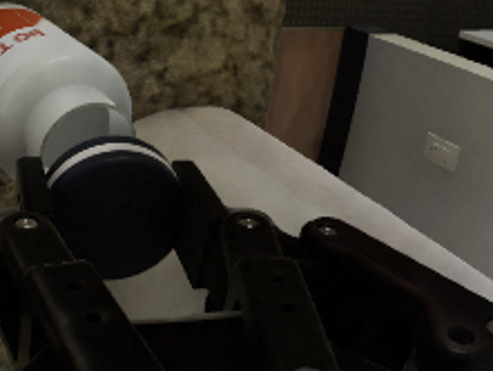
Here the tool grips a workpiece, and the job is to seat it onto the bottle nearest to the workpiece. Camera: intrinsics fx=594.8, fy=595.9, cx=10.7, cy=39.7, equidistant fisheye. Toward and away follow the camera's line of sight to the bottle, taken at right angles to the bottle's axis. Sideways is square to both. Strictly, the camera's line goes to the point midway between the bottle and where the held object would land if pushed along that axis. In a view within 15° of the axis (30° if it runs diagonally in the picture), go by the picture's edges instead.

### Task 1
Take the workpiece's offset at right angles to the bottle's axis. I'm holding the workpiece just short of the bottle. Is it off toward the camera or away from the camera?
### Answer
It's off away from the camera.

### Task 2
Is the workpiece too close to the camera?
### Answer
No.

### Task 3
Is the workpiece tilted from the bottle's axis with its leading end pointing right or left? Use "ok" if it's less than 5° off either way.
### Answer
Right

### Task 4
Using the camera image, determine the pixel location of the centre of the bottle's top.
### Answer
(89, 151)

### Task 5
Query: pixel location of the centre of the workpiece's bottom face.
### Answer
(108, 197)

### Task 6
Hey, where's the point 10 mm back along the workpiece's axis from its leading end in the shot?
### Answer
(113, 216)

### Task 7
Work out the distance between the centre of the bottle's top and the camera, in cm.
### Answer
17.9 cm

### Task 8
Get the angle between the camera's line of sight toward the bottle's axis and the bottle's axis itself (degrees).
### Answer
34

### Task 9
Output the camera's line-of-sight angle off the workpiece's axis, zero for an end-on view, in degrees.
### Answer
32

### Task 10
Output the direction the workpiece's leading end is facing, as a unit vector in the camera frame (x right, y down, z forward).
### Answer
[-0.01, -0.27, 0.96]

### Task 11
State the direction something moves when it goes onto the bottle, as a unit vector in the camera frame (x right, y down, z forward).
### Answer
[-0.27, -0.25, 0.93]

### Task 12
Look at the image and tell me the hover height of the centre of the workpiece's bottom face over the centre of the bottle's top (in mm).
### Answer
13.7

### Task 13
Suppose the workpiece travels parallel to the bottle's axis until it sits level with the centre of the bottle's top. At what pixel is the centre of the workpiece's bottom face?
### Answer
(89, 176)
